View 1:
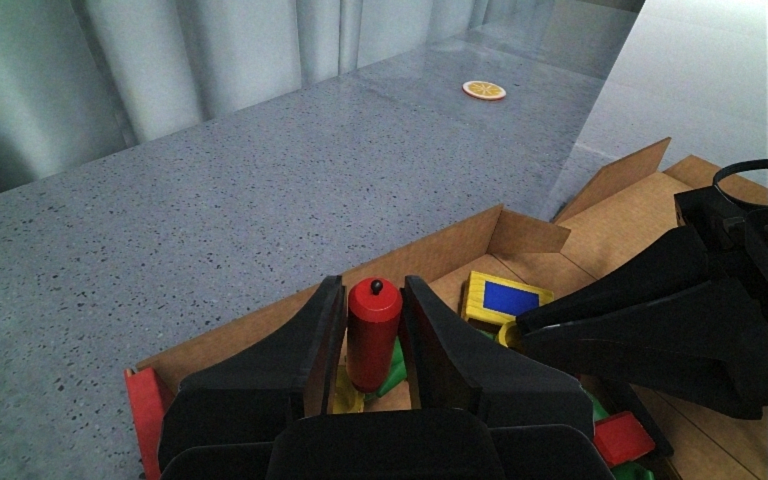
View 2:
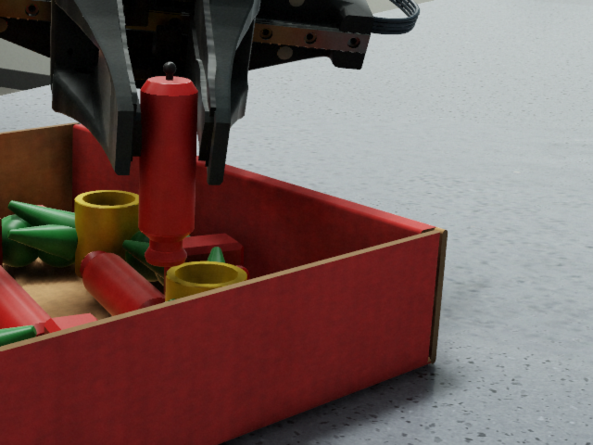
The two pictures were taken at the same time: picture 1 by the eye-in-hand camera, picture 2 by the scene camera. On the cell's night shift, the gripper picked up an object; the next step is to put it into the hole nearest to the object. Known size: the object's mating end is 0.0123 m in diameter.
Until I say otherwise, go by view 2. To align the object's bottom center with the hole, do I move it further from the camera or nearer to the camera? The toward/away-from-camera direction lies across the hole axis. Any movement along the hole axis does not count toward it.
further
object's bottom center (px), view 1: (366, 379)
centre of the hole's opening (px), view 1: (333, 393)
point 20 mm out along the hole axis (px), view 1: (333, 367)
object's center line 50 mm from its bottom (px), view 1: (375, 299)
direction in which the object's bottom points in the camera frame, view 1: [-0.08, 0.73, 0.68]
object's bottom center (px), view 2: (165, 261)
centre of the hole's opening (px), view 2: (206, 273)
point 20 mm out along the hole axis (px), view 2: (208, 208)
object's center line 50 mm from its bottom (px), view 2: (169, 90)
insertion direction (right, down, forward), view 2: [-0.04, 0.96, 0.28]
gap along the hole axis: 5 mm
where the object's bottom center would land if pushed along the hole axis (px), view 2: (165, 277)
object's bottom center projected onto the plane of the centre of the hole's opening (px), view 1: (366, 385)
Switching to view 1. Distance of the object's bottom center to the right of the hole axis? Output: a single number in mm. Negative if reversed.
12
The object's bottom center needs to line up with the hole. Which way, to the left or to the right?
left
